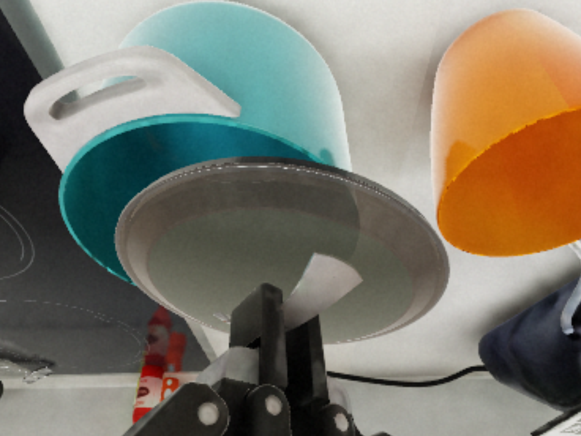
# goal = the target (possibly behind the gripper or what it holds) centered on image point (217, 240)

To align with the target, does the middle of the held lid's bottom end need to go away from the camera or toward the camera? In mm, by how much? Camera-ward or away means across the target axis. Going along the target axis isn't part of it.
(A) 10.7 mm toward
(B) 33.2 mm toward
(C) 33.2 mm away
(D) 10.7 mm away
D
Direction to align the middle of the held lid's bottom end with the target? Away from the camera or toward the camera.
away
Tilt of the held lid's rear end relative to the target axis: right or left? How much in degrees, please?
6° left
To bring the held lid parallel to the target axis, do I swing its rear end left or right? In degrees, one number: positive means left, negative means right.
-6
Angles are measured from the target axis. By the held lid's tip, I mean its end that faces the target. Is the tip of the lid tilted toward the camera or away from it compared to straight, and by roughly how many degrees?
Toward the camera, 2°
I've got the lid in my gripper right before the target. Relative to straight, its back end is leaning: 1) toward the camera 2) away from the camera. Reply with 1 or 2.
2
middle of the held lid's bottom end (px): [283, 273]
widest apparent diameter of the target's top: 303 px
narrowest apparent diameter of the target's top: 185 px
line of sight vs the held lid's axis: 59°
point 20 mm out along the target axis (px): [213, 283]
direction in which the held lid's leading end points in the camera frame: [0.09, -0.87, 0.48]
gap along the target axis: 20.7 mm
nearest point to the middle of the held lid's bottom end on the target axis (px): [213, 284]
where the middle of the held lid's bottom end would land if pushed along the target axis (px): [283, 228]
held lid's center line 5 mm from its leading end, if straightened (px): [283, 285]
